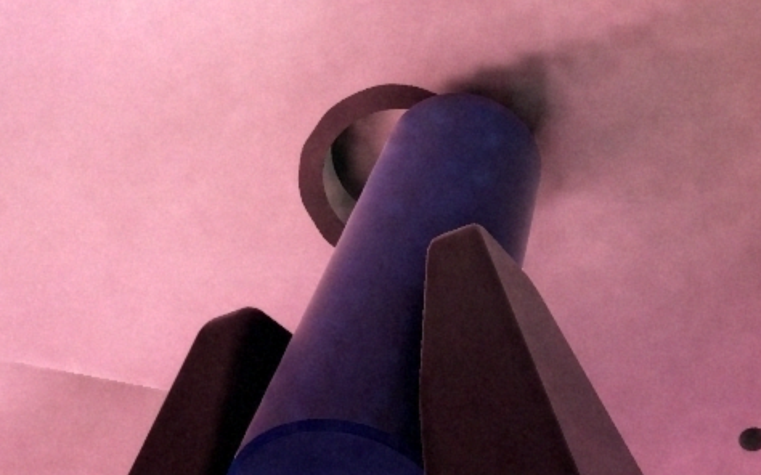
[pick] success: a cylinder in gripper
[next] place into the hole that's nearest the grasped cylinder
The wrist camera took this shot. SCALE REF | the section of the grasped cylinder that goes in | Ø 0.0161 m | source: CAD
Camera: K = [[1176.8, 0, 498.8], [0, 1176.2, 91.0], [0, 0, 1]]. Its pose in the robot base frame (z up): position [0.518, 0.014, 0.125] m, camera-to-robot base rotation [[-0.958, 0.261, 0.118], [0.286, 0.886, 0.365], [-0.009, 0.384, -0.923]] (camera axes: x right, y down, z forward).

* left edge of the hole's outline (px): x=321, y=172
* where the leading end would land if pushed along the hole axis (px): x=465, y=149
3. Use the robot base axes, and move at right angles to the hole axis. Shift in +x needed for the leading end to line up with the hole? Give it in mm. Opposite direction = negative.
+7.5
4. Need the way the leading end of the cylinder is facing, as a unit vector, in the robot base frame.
[-0.13, 0.01, -0.99]
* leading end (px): x=464, y=162
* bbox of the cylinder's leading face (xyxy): [386, 91, 542, 230]
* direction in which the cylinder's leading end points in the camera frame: [0.14, -0.41, 0.90]
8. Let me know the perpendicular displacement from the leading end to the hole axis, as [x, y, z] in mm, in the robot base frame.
[7.5, 2.0, 0.0]
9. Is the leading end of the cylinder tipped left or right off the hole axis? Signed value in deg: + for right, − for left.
+7
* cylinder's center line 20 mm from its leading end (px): x=426, y=269
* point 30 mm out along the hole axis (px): x=371, y=350
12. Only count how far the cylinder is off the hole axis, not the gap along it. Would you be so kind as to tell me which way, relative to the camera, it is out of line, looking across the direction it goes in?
Toward the camera
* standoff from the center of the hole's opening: 3.1 mm
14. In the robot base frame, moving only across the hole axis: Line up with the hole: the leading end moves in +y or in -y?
+y
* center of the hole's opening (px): x=402, y=183
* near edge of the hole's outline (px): x=412, y=109
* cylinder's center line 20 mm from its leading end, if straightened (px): x=455, y=264
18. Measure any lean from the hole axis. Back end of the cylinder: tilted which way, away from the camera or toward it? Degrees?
Away from the camera, 3°
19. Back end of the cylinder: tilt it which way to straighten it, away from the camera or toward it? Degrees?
Toward the camera, 3°
